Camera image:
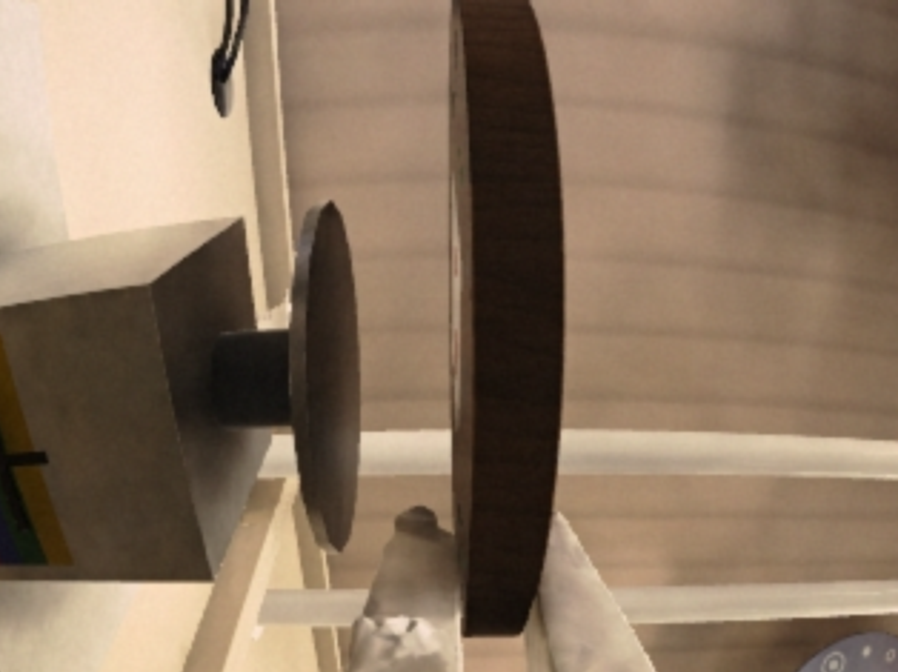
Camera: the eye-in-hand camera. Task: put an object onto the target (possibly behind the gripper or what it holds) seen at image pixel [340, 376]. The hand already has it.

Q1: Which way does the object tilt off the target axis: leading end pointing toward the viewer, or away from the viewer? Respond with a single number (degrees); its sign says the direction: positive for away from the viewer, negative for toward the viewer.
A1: -1

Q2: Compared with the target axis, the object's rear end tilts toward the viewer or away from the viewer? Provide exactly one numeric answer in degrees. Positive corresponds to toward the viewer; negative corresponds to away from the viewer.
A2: -1

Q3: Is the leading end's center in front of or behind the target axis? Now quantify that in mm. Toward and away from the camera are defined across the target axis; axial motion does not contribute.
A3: Unclear from this view: somewhere between 12 mm in front and 6 mm behind. I'd look again from closer, or from another side.
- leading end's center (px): [455, 310]
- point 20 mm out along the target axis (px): [432, 374]
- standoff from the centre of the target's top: 25 mm
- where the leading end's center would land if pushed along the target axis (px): [337, 313]
